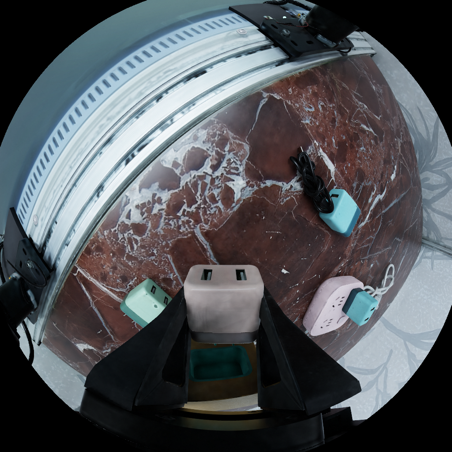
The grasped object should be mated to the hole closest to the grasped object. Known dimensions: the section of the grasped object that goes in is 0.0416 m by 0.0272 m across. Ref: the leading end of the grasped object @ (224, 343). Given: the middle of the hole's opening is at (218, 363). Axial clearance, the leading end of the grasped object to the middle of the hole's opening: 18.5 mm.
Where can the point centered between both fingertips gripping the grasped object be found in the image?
(224, 291)

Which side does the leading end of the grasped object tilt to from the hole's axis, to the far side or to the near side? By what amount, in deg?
0°

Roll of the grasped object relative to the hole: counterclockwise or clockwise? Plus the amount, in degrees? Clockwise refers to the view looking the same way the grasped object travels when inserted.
clockwise, 10°

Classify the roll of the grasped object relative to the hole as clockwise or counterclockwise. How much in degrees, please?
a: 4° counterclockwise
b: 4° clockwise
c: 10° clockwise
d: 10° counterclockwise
c

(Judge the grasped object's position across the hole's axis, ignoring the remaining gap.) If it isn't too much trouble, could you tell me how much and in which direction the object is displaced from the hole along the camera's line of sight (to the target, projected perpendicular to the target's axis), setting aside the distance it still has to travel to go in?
7 mm away from the camera
